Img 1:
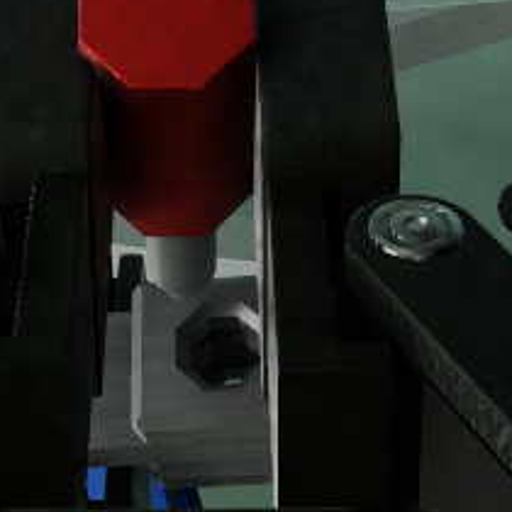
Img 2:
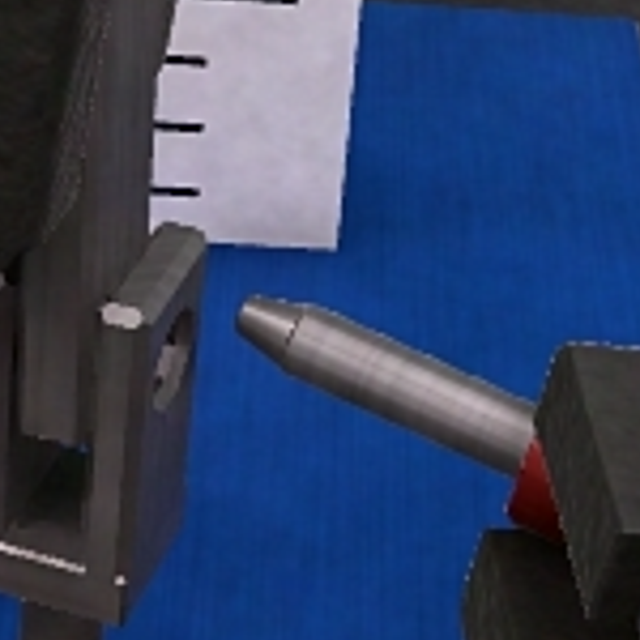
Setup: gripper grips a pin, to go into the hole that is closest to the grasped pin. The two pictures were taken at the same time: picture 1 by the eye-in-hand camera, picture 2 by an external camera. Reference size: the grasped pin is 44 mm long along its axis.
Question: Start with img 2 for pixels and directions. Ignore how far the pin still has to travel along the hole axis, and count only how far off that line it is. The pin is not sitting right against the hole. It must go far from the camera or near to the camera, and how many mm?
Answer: Near to the camera, by 1.4 mm.
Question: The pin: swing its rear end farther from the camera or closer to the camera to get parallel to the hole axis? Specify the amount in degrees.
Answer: farther, 1 degree
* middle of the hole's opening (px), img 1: [222, 345]
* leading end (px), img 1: [183, 283]
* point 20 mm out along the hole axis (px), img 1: [184, 219]
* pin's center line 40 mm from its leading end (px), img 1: [168, 37]
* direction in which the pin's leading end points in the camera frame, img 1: [0.04, 0.55, 0.84]
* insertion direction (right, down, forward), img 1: [0.15, 0.62, 0.77]
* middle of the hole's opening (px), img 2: [172, 357]
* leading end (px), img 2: [241, 312]
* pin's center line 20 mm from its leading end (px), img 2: [514, 437]
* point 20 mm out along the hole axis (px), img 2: [462, 439]
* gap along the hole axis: 3.3 mm
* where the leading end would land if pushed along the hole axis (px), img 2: [194, 299]
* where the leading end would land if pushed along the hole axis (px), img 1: [189, 303]
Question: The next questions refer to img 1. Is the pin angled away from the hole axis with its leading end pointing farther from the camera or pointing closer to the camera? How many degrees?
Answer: farther, 7 degrees
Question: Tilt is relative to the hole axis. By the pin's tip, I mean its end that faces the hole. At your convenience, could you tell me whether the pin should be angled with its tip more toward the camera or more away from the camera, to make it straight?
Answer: Toward
